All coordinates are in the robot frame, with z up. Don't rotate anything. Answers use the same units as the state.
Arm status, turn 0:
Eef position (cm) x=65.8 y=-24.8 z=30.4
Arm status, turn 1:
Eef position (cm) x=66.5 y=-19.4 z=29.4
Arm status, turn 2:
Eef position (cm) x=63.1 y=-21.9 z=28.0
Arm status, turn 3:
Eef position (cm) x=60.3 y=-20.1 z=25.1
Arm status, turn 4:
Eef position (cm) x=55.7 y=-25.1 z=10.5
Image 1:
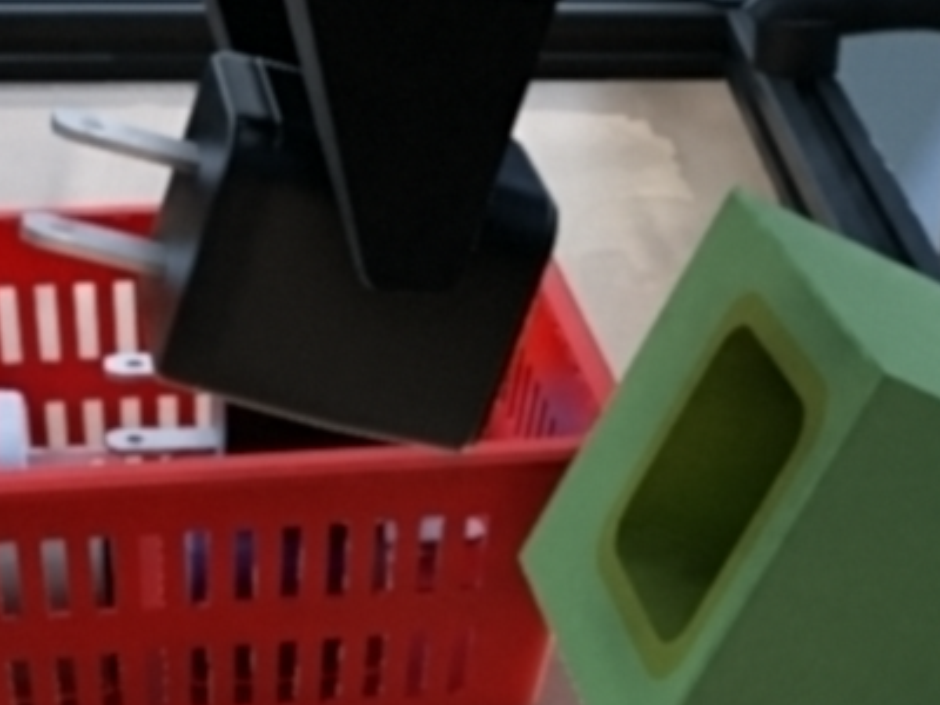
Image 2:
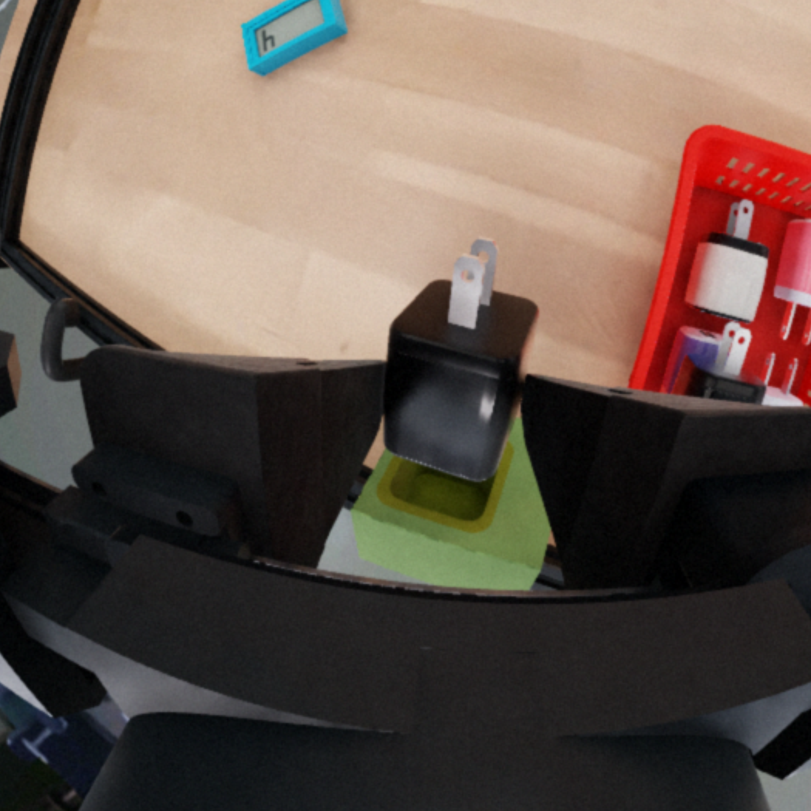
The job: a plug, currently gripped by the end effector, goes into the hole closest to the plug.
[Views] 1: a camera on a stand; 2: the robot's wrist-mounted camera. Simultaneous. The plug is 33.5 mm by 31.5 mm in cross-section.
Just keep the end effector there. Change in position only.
x=0.0 y=0.0 z=0.0
